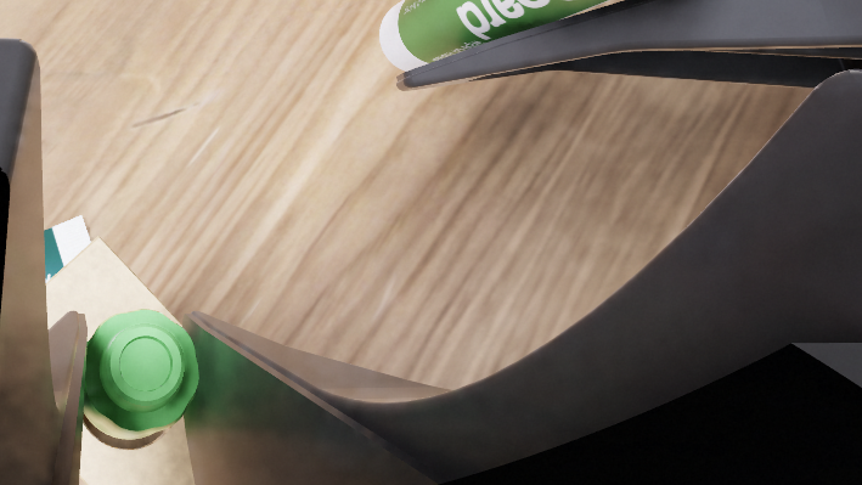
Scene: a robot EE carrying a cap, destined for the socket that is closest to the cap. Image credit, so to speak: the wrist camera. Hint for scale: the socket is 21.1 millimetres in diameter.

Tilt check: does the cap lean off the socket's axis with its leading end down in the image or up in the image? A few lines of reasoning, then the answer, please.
Leading end at x=129, y=382
20 mm back along its center line: x=140, y=369
If it were straight, that would be at x=131, y=373
The difference has a component of 4.1 px up in the image
At about 7.45 px/mm, that's 4.1 / 7.45 = 0.6 mm
Its rear end leans asin(0.6 / 20) = 2° that way, so its leading end points down in the image
=> down
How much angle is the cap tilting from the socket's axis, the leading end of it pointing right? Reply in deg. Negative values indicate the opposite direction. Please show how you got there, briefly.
Leading end at x=129, y=382
20 mm back along its center line: x=140, y=369
If it were straight, that would be at x=131, y=373
The difference has a component of 9.3 px right
At about 7.14 px/mm, that's 9.3 / 7.14 = 1.3 mm
Its rear end leans asin(1.3 / 20) = 4° that way, so its leading end points left
=> -4
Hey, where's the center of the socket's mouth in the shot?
x=128, y=392
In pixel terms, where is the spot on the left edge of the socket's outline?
x=75, y=392
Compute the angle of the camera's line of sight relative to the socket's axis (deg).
3
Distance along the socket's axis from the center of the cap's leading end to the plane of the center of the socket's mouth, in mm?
Can't tell exactly when looking along the axis: roughly 22 to 41 mm. A side view would settle it.
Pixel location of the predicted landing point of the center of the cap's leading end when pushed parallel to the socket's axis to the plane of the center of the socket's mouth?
x=127, y=392
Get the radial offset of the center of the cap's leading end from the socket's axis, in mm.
0.2
